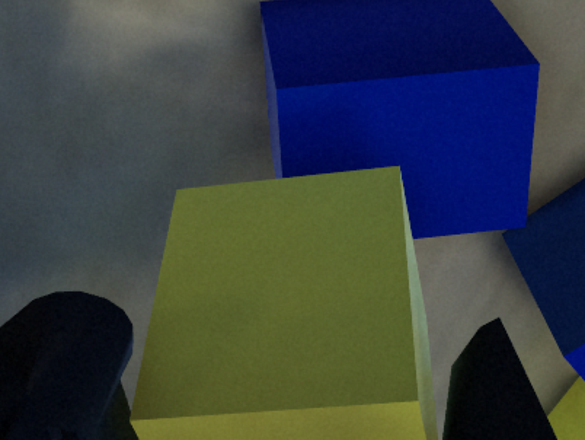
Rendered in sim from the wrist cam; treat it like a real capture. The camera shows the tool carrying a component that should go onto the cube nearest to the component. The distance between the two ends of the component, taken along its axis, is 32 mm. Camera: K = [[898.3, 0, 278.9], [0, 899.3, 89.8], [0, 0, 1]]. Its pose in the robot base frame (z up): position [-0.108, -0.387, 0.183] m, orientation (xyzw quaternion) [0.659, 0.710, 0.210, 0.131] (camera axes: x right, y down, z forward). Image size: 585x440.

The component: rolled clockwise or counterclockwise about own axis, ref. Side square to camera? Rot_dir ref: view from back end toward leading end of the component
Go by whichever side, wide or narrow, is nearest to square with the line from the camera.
counterclockwise
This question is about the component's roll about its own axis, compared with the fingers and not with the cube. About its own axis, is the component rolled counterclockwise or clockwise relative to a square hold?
counterclockwise
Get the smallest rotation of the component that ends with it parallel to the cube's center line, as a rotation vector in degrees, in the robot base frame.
[-8, -10, 0]
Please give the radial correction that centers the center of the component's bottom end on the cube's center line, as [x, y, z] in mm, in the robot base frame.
[-7.5, 14.8, 0.0]
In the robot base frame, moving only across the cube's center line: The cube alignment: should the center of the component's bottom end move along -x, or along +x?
-x
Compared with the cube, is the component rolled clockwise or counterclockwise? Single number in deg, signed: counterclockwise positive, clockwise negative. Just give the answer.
9
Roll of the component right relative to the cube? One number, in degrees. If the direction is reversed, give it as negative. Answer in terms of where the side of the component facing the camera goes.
-9
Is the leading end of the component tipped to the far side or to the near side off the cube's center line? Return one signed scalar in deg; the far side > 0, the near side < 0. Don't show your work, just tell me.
-7
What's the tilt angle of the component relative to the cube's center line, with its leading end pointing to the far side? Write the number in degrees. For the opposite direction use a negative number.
-7
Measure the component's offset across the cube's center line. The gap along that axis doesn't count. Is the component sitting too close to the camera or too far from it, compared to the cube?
Too far
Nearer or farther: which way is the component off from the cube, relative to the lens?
Farther
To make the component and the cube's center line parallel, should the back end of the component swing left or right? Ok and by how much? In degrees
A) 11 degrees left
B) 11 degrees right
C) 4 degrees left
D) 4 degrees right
B
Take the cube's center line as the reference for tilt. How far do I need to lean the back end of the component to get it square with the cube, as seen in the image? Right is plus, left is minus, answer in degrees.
11°
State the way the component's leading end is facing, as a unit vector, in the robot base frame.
[-0.17, 0.14, -0.98]
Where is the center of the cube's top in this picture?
(408, 162)
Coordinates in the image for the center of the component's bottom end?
(307, 257)
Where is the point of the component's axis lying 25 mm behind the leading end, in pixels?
(298, 432)
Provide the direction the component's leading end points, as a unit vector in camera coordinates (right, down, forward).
[0.06, -0.61, 0.79]
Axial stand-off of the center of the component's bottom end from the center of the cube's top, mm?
12 mm
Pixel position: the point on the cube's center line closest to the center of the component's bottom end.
(428, 213)
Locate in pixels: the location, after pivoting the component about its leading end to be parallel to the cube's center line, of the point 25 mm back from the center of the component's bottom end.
(336, 408)
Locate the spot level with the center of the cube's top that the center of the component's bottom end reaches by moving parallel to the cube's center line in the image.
(297, 203)
